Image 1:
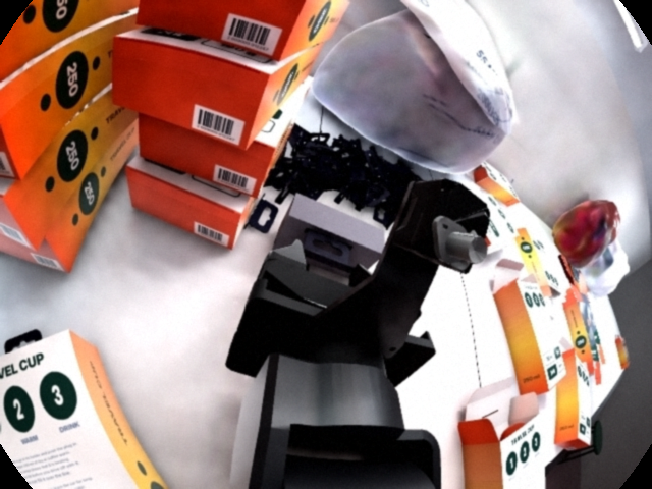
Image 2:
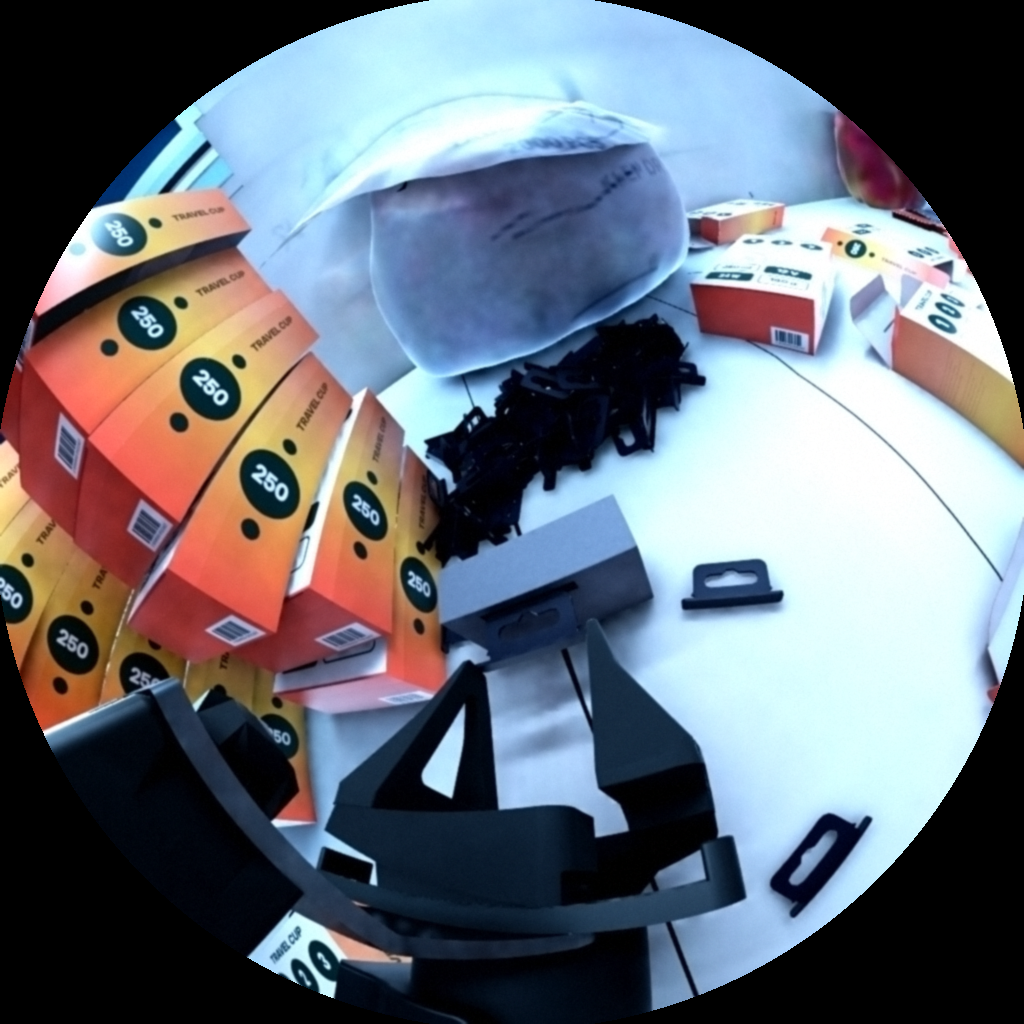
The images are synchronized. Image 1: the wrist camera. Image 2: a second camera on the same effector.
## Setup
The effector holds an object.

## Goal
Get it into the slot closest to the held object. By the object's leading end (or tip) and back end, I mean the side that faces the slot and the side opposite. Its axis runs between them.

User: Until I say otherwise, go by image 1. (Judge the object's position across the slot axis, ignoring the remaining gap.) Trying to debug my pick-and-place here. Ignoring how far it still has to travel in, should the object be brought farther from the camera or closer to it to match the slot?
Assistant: Farther

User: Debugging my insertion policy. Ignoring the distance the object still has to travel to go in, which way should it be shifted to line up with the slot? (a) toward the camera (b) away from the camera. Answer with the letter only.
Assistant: b
